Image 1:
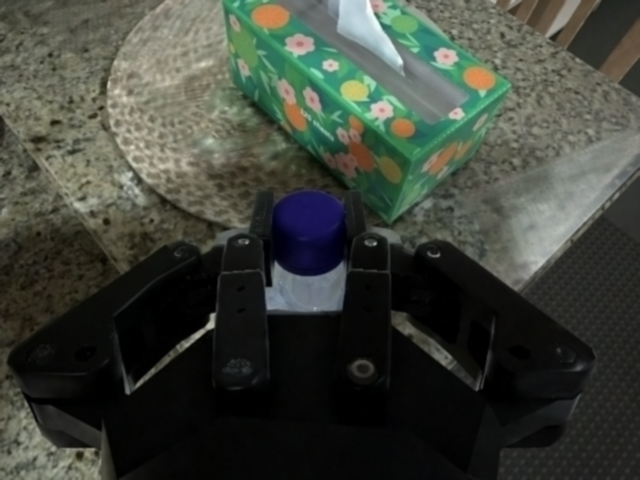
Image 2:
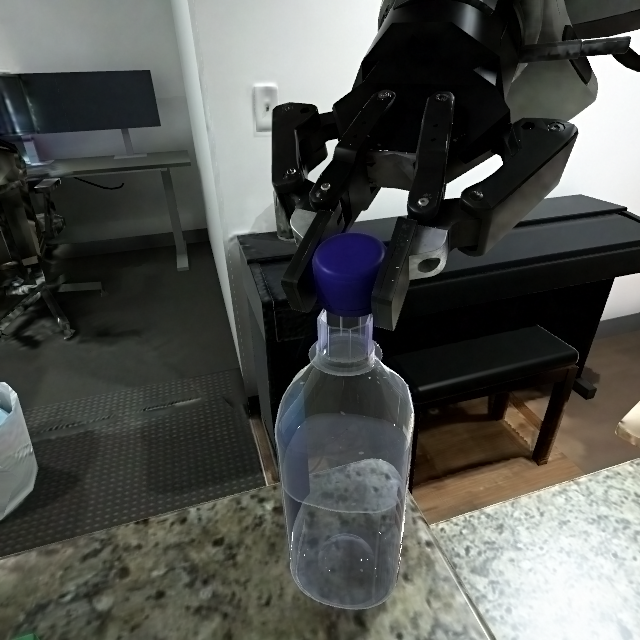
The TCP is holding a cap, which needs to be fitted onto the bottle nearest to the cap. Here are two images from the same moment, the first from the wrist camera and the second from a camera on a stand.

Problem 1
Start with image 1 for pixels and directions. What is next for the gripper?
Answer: Swing the cap's rear end 5° right and 17° towards the camera, pivoting on its leading end. Shift the cap 3.8 mm right and 1.1 mm towards the camera. Then guide it straight on.
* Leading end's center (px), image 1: (309, 249)
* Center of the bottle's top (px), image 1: (317, 266)
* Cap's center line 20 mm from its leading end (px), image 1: (308, 211)
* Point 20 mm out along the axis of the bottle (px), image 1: (319, 244)
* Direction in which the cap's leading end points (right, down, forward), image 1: [0.01, 0.71, 0.70]
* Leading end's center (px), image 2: (352, 292)
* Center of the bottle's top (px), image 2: (345, 316)
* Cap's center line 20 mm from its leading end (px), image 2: (350, 252)
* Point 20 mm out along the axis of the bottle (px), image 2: (345, 272)
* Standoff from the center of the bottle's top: 12.7 mm
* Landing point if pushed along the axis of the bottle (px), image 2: (352, 319)
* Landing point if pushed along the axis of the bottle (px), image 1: (308, 262)

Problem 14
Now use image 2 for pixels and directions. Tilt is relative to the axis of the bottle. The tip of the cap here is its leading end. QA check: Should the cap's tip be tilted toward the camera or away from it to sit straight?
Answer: The tip should be tilted 17° toward the camera.

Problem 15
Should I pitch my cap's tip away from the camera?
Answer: No.
